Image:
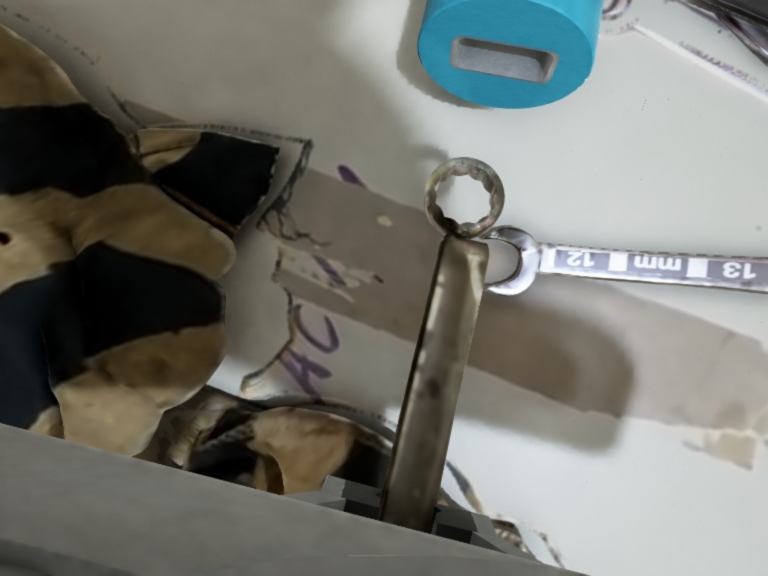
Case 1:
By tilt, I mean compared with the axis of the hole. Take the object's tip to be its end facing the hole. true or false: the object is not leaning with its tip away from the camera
true

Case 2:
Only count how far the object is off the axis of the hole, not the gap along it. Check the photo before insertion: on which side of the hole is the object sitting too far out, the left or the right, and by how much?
The left, 3.2 mm

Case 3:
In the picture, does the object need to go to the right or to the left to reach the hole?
It needs to go to the right.

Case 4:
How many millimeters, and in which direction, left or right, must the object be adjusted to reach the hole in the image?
3.2 mm, right

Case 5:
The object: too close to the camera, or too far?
Too far
